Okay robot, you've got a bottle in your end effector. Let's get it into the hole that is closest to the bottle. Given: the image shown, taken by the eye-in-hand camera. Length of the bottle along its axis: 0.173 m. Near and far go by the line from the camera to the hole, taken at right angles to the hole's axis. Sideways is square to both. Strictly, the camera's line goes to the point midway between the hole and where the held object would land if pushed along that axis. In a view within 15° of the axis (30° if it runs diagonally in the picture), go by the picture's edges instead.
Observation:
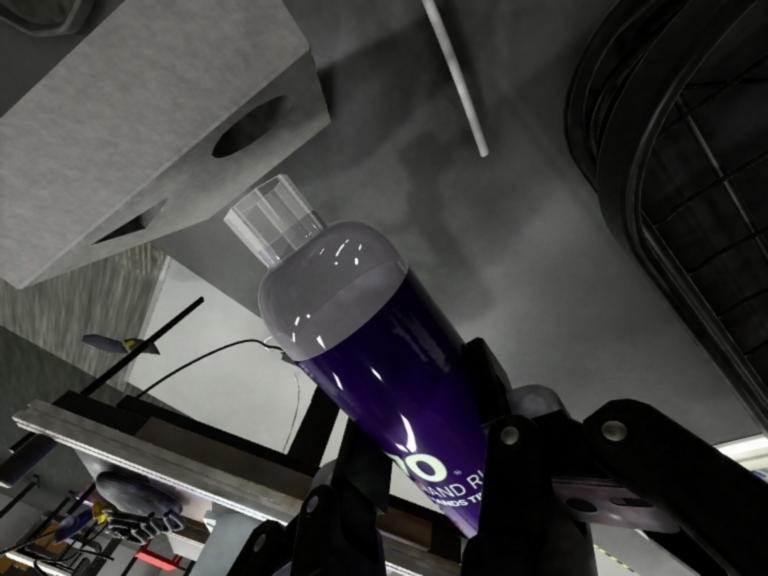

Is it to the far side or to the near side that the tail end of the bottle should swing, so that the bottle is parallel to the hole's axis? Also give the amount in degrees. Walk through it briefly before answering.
If it were straight, the bottle would be seen about 85° from end-on
It's seen about 81° from end-on
Its tail end leans 85 - 81 = 4° to the near side, so its leading end points to the far side
Answer: Far side, 4 degrees

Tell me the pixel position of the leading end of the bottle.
(256, 196)

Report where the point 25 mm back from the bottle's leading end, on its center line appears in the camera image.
(313, 265)

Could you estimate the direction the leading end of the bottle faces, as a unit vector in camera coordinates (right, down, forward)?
[-0.58, -0.75, -0.30]

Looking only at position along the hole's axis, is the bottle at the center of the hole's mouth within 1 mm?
No

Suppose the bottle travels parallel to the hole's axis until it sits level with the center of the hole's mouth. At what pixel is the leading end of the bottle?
(219, 153)

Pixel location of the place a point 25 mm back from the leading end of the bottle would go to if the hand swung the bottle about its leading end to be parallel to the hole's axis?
(313, 264)
